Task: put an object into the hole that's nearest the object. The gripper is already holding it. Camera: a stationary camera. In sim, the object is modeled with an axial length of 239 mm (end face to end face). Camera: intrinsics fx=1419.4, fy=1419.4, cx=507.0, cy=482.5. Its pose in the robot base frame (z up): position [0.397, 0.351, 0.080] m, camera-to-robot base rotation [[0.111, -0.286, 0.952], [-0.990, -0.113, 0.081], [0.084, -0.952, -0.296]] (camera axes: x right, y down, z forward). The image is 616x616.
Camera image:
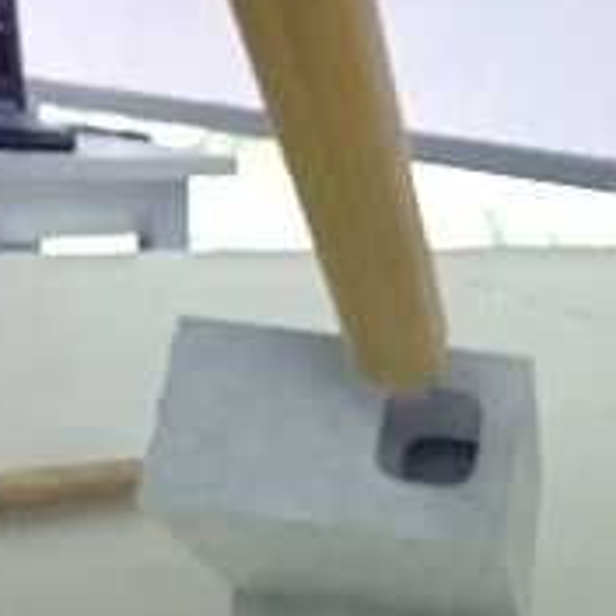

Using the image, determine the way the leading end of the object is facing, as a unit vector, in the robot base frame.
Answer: [0.72, -0.07, -0.70]
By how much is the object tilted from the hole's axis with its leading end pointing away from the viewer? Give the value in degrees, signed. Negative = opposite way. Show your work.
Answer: Leading end at [404, 359]
20 mm back along its center line: [361, 205]
If it were straight, that would be at [370, 255]
The difference has a component of 53.1 px away from the viewer
At about 12.96 px/mm, that's 53.1 / 12.96 = 4.1 mm
Its tail end leans asin(4.1 / 20) = 12° that way, so its leading end points toward the viewer
Final answer: -12
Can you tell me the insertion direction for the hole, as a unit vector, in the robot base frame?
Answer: [0.84, 0.00, -0.54]
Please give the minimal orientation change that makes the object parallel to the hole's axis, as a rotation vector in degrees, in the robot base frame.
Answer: [2, -11, 3]
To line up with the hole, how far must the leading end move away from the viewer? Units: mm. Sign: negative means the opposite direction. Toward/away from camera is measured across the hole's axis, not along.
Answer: -6.1
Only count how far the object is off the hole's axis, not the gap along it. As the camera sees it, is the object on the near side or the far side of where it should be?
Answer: the far side
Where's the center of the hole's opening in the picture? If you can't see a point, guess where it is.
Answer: [429, 435]
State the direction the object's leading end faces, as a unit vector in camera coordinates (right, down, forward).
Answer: [0.09, 0.46, 0.88]
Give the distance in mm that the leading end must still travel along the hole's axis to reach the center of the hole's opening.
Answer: 2.8 mm
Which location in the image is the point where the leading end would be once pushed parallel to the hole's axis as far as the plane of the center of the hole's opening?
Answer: [408, 371]
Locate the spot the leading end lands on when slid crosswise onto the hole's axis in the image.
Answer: [426, 425]
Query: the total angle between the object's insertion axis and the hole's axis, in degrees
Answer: 12°
